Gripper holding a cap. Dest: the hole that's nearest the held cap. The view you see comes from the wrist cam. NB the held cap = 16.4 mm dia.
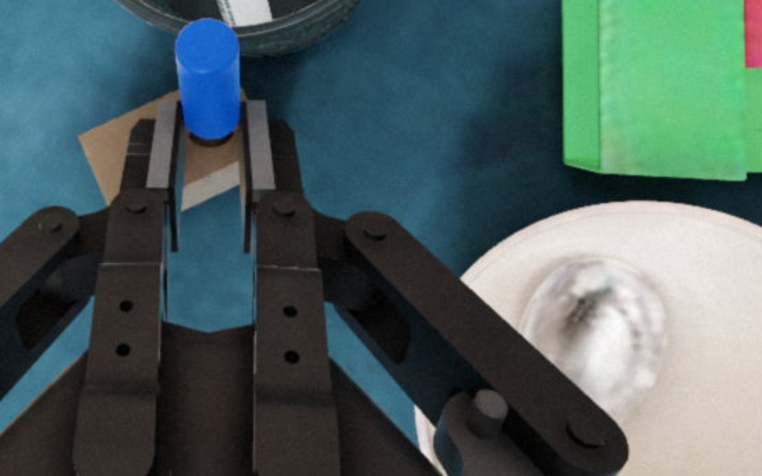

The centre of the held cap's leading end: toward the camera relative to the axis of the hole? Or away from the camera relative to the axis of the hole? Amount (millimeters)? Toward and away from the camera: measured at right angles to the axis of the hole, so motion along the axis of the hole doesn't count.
toward, 5.5 mm
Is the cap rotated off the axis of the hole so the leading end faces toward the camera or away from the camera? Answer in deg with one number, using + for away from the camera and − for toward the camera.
-4
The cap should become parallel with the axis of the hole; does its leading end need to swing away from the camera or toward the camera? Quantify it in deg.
away, 4°
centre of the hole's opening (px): [210, 122]
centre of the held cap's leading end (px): [211, 112]
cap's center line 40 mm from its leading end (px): [206, 48]
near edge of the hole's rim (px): [212, 147]
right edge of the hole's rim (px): [236, 120]
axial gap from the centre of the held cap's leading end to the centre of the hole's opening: 26.9 mm
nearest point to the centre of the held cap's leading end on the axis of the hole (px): [207, 94]
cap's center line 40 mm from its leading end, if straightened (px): [207, 58]
